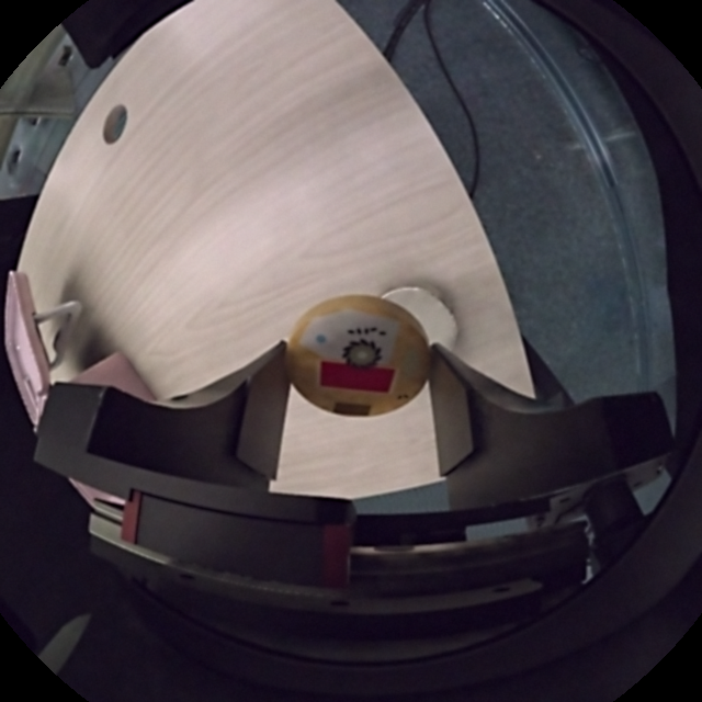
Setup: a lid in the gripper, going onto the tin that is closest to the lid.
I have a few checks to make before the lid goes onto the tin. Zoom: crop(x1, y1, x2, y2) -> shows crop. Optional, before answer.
crop(200, 210, 510, 520)
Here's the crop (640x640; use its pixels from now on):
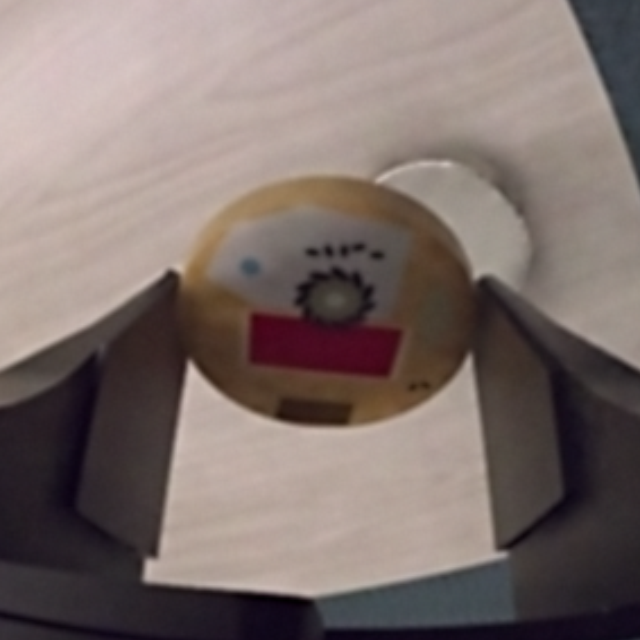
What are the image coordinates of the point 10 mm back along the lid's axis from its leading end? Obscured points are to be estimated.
(326, 335)
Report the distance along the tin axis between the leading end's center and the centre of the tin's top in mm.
69.9 mm
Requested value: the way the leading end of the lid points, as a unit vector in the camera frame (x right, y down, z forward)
[0.04, -0.62, 0.78]
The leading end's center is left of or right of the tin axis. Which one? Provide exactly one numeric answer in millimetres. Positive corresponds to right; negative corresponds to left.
-26.2
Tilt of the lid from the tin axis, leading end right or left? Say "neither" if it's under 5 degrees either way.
Left
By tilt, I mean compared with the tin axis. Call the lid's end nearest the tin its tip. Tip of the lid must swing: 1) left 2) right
2
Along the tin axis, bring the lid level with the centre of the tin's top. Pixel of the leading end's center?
(364, 217)
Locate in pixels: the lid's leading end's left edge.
(181, 291)
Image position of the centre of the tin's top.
(434, 255)
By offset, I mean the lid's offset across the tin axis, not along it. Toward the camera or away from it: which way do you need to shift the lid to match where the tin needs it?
Away
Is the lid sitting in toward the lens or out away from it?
in
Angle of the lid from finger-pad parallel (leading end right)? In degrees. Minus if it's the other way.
0
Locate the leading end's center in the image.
(327, 306)
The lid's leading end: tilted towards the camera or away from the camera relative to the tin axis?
Towards
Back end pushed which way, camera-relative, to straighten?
Toward the camera.
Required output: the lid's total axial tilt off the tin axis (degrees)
17
